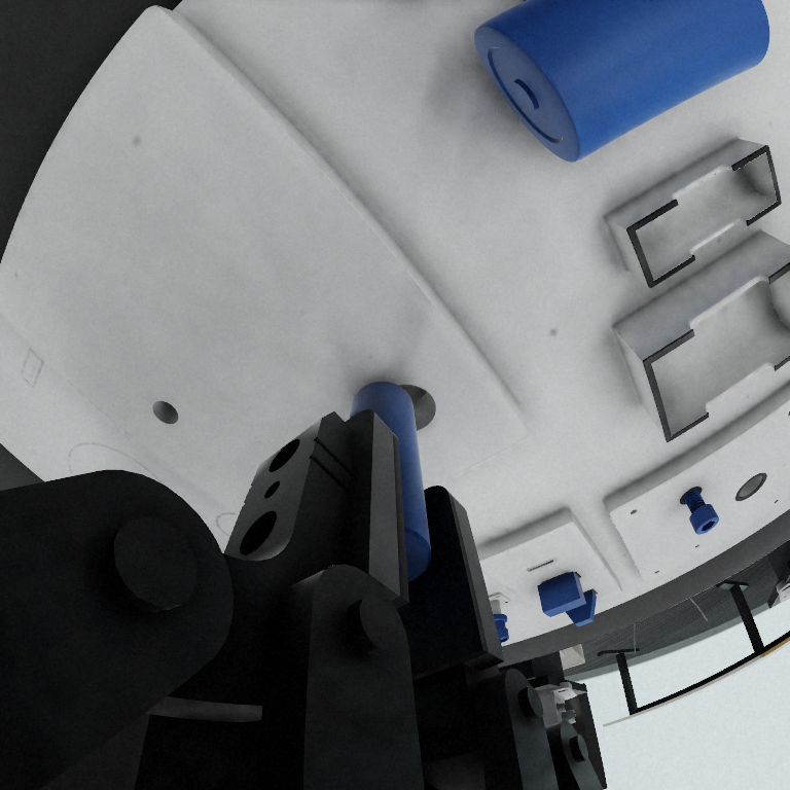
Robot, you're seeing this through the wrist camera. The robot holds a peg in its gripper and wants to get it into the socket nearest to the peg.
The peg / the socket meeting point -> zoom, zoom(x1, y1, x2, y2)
zoom(300, 270, 480, 450)
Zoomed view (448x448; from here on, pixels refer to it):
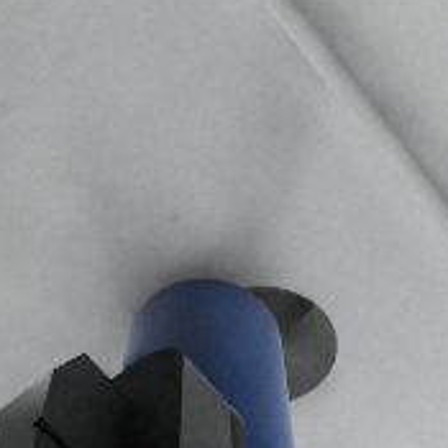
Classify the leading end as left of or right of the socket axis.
left
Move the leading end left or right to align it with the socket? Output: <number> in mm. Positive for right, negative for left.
5.9
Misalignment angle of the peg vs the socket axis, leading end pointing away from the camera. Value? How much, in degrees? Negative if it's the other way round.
11
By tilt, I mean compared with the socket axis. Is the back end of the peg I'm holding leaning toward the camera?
Yes.
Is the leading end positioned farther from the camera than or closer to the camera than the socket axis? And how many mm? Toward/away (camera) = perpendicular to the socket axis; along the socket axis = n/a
4.1 mm closer
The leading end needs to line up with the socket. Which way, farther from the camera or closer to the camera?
farther
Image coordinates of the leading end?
(203, 346)
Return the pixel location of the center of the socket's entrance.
(259, 350)
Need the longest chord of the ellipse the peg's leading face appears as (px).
154
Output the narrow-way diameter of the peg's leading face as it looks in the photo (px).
135
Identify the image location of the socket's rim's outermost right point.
(336, 349)
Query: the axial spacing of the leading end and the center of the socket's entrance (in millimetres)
4.4
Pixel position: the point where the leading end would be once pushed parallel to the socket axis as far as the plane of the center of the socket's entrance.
(204, 320)
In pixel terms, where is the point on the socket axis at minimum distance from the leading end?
(260, 376)
